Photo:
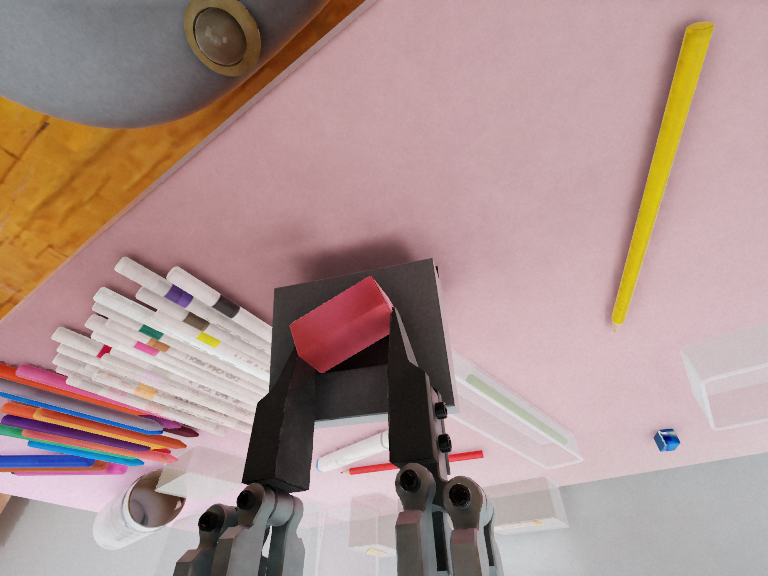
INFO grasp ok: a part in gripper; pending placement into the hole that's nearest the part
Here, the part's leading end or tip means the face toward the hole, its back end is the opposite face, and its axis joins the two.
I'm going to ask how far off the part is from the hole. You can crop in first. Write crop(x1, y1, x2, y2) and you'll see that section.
crop(250, 240, 470, 460)
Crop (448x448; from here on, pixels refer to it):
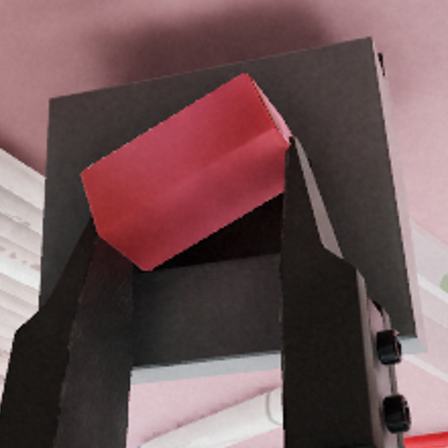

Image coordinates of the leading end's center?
(216, 195)

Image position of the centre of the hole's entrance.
(213, 214)

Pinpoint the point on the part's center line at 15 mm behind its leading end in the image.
(184, 164)

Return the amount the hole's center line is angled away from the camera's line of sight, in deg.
24.5

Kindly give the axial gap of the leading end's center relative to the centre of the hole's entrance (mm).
6.7

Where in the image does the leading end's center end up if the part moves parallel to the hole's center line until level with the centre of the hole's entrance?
(226, 204)

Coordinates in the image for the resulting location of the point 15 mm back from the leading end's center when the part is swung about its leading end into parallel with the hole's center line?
(192, 173)

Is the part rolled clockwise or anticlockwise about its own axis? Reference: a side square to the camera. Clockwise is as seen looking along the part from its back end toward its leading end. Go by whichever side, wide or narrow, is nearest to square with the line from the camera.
clockwise

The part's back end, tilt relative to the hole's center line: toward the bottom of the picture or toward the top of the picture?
up

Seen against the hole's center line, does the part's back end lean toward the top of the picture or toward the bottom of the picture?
up

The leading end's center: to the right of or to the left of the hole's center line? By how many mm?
2.9 mm right

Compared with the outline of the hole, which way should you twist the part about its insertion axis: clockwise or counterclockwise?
Twist it clockwise.

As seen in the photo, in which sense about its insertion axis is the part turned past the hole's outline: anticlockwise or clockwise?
anticlockwise

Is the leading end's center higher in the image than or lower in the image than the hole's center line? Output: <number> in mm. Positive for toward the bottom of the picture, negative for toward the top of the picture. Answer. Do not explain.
-2.0

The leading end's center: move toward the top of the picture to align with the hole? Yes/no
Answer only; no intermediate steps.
no

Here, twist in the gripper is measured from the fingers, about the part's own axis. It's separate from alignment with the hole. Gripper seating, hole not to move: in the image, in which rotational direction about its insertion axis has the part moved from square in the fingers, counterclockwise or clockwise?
Counterclockwise

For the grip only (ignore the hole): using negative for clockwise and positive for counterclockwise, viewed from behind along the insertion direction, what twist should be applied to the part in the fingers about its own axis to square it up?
-19.8°
